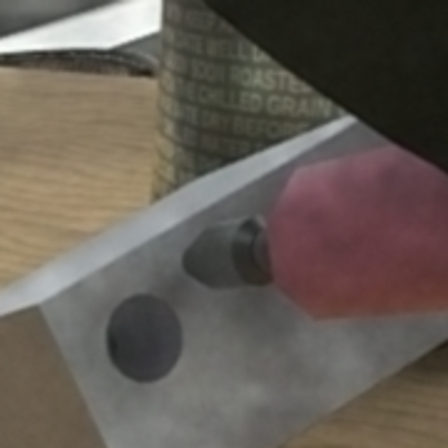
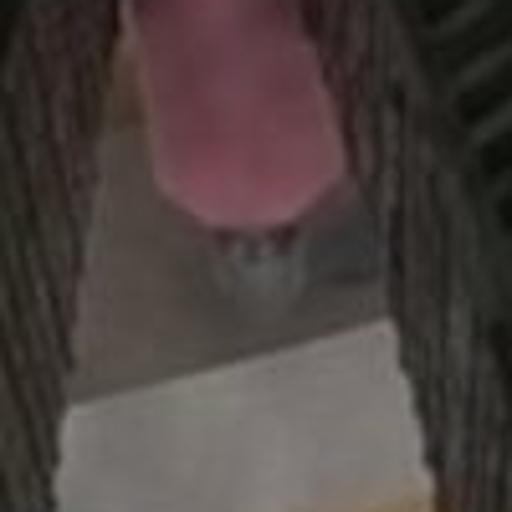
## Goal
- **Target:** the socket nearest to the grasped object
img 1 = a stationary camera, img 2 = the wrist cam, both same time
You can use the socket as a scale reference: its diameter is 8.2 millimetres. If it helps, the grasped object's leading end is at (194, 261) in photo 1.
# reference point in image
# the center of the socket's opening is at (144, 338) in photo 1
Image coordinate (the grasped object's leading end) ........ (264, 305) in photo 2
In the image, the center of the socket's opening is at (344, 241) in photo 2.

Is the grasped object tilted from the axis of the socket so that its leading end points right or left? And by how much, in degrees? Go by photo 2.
right, 1°
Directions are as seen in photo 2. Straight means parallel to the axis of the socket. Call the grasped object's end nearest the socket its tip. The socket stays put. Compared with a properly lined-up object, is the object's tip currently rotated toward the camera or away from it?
The tip is rotated 5° toward the camera.
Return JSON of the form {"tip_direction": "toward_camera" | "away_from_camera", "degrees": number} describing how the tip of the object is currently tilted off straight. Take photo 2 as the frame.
{"tip_direction": "toward_camera", "degrees": 5}
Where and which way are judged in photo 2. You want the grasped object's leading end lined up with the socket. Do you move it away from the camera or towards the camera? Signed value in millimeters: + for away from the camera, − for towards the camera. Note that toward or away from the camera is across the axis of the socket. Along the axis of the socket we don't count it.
5.9
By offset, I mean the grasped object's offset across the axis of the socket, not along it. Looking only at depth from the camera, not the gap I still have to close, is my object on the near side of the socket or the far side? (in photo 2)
It's on the near side.
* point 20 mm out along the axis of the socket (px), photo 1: (280, 306)
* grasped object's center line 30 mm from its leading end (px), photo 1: (443, 222)
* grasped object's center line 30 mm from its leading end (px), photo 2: (236, 38)
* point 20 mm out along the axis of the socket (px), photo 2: (342, 92)
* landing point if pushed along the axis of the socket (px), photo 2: (264, 312)
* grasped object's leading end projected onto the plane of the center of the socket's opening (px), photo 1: (188, 263)
